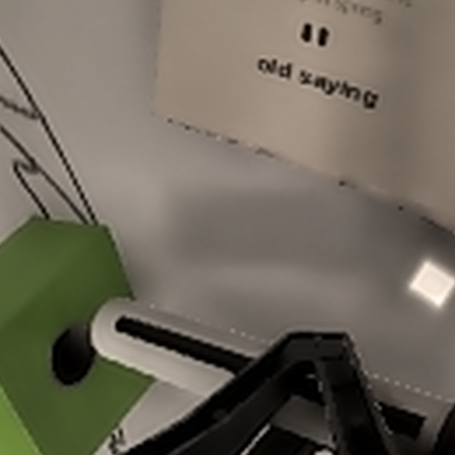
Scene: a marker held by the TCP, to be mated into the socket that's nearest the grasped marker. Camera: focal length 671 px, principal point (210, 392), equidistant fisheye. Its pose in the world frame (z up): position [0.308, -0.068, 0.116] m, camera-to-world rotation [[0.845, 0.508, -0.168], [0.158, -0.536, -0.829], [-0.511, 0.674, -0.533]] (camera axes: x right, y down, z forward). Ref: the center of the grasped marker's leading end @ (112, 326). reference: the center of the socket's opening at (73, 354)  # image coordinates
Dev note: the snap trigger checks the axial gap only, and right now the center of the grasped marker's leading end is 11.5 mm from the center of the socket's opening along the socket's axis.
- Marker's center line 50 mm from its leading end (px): (256, 377)
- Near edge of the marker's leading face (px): (90, 320)
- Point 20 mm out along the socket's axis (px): (126, 369)
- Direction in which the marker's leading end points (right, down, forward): [-0.74, -0.29, 0.60]
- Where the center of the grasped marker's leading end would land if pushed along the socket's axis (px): (82, 319)
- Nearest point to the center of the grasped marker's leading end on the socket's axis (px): (103, 363)
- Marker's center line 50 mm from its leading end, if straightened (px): (274, 365)
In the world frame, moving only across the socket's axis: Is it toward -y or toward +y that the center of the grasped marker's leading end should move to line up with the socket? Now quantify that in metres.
-y, 0.006 m
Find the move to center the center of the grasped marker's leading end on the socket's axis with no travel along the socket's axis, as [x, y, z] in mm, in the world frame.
[2.8, -6.0, 7.9]
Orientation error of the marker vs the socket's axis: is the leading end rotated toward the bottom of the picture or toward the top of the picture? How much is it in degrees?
Up, 4°
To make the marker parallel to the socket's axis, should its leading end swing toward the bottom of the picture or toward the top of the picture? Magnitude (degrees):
Down, 4°
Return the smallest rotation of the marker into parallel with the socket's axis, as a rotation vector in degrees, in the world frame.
[-3, 7, -3]
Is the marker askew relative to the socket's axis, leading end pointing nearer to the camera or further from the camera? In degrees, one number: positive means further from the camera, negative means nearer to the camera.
7
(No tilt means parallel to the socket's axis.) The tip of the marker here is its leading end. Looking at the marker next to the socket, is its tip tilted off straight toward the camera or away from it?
Its tip is tilted off away from the camera.
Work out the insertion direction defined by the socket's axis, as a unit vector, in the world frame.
[-0.91, -0.42, 0.00]
